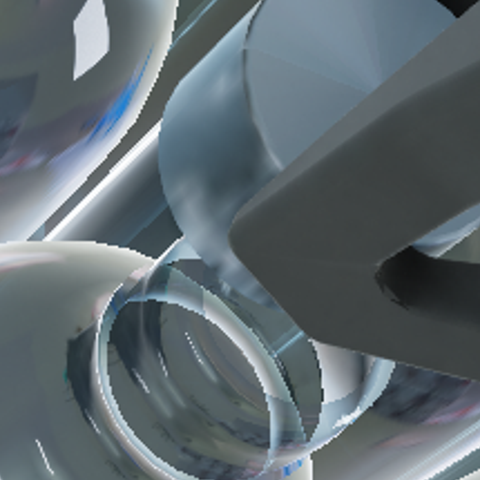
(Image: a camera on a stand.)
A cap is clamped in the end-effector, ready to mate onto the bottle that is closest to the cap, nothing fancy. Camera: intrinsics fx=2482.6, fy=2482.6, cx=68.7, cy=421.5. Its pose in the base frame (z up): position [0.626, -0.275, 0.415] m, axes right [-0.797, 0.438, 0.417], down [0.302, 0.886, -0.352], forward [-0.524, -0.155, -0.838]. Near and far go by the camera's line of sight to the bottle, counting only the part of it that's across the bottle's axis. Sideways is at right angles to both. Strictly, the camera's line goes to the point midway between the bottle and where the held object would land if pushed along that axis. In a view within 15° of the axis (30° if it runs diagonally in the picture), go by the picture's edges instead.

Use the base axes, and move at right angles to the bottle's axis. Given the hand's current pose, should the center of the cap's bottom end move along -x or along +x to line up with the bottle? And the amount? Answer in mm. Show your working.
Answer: Move down in the image ≈ 9.6 mm, along [-0.28, 0.96, 0.00]
Move farther from the camera ≈ 0.1 mm, along [-0.96, -0.28, 0.00]
x: 9.6 × -0.28 + 0.1 × -0.96 = -2.8 mm
=> 2.8 mm -x

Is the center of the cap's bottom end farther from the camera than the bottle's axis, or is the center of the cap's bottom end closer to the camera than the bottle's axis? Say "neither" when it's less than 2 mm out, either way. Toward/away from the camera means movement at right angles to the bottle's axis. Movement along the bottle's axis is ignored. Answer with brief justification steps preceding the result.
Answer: Leading end at [290, 181], bottle at [292, 310]
Gap along the axis ≈ 12.3 mm
Pushed straight on, it lands at [228, 236]
Its miss has a component of 0.6 px closer to the camera
Scale that way ≈ 7.97 px/mm
Offset = 0.6 / 7.97 = 0.1 mm
=> neither

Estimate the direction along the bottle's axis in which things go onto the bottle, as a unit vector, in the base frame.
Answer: [0.00, 0.00, -1.00]

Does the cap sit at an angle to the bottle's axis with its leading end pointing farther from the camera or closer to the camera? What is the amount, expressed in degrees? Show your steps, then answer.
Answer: If it were straight, the cap would be seen about 41° from end-on
It's seen about 40° from end-on
Its tail end leans 41 - 40 = 1° closer to the camera, so its leading end points farther from the camera
=> 1 deg farther

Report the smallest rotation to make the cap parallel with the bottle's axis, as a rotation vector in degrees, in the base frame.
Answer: [0, 0, 0]

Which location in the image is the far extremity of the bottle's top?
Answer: [364, 248]

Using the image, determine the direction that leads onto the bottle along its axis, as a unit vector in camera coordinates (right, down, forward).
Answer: [-0.42, 0.35, 0.84]
